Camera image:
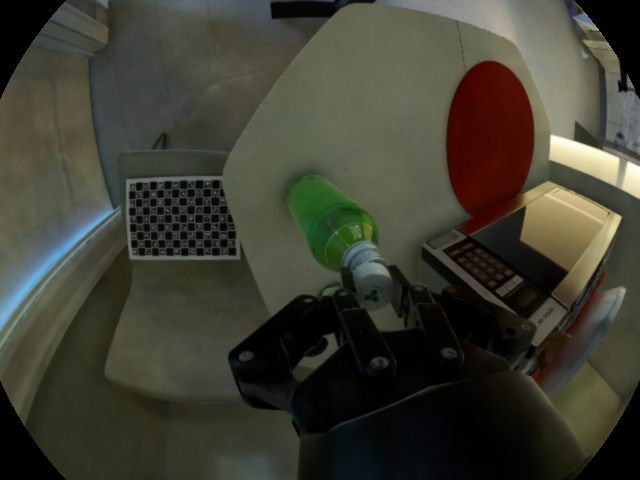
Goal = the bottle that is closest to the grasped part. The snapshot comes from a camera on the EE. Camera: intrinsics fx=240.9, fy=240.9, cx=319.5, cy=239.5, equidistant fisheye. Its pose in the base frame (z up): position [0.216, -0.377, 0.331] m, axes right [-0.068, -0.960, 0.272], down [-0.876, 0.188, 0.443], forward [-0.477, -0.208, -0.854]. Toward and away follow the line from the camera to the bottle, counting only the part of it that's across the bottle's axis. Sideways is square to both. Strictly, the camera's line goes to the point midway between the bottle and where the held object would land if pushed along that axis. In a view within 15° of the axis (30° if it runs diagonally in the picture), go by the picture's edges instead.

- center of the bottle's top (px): [372, 273]
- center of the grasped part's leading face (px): [369, 280]
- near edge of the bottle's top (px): [364, 263]
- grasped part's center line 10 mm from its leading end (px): [371, 288]
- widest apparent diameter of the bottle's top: 34 px
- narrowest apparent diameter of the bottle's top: 24 px
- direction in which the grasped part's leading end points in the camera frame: [0.02, -0.34, 0.94]
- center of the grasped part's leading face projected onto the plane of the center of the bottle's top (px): [366, 276]
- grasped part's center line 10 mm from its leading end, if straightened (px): [375, 289]
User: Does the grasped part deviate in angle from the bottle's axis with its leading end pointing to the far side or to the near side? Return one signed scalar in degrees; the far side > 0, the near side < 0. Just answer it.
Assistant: +16
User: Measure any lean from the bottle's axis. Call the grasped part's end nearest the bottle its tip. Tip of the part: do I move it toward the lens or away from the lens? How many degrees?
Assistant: Toward the lens, 16°
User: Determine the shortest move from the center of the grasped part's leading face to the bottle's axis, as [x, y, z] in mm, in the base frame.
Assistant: [1.4, -4.9, 0.0]
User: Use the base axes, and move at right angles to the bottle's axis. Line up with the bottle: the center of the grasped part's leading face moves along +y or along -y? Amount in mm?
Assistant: 4.9 mm -y
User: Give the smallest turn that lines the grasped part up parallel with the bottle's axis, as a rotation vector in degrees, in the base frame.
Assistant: [17, -9, 0]
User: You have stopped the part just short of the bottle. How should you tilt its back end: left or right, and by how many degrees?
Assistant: Right, 9°
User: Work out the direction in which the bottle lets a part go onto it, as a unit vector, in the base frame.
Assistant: [0.00, 0.00, -1.00]
